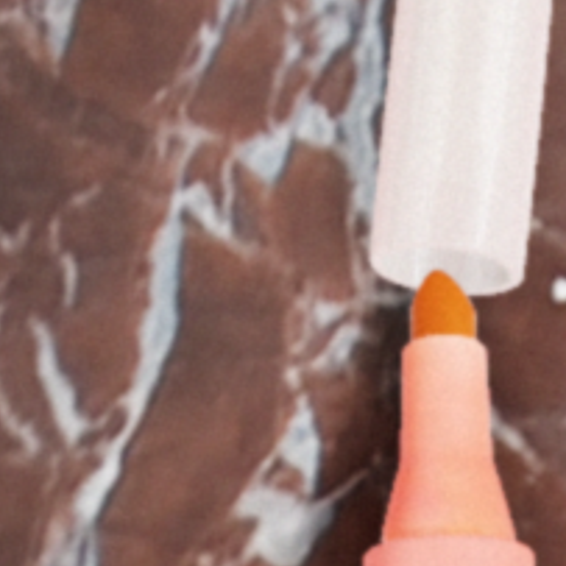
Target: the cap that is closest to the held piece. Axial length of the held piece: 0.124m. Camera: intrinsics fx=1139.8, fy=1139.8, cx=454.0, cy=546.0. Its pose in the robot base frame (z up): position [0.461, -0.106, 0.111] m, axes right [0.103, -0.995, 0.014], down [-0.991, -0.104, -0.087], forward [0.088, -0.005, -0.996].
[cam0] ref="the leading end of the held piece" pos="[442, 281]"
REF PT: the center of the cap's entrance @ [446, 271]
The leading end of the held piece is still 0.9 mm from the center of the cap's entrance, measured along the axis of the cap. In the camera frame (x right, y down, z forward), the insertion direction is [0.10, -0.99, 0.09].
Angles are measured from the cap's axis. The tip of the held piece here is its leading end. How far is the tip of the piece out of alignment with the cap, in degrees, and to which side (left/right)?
7 degrees, left
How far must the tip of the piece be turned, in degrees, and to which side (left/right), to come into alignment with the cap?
7 degrees, right
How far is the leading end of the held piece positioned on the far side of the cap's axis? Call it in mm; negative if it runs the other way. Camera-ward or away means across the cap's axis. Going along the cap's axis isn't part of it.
0.2
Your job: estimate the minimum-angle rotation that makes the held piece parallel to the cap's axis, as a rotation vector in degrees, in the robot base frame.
[0, -9, -7]
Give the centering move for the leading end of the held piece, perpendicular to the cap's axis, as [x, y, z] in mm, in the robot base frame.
[0.0, -0.2, 0.2]
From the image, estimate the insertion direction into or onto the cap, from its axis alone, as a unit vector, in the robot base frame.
[1.00, 0.00, 0.00]
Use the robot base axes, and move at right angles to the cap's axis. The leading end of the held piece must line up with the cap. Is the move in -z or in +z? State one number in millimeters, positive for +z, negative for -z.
0.2
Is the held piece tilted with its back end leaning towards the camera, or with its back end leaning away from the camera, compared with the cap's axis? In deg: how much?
10° towards
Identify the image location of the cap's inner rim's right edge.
[506, 278]
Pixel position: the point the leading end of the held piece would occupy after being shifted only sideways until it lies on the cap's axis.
[445, 280]
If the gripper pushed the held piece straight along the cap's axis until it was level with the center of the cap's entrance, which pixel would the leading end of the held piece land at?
[443, 271]
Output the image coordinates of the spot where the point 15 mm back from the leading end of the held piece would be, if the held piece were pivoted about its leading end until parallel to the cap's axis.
[425, 439]
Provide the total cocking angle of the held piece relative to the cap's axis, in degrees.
12
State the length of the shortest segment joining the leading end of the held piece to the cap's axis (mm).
0.3
